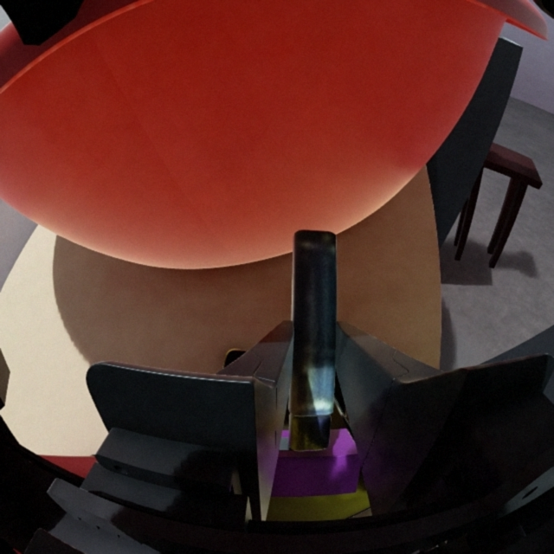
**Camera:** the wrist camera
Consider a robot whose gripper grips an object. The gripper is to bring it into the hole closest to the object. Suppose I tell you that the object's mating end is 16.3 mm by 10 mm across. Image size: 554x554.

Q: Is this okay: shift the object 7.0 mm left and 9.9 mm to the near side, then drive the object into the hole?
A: No. That move goes the wrong way. Swing the object's rear end 3° to the near side, pivoting on its leading end. Turn it 4° clockwise, as seen from its rear end. Move the object 7.0 mm left and 9.9 mm to the far side. Then push it straight in.

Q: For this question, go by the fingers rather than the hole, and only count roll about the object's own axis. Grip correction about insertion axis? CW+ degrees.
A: +5°

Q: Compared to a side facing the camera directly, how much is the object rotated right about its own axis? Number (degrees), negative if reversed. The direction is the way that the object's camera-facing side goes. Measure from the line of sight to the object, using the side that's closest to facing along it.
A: +11
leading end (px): [308, 446]
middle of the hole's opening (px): [292, 443]
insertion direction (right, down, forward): [-0.02, 0.99, -0.12]
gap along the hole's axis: 4.1 mm
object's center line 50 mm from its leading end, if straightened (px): [313, 330]
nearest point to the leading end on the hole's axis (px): [292, 436]
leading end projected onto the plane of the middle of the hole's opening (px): [307, 454]
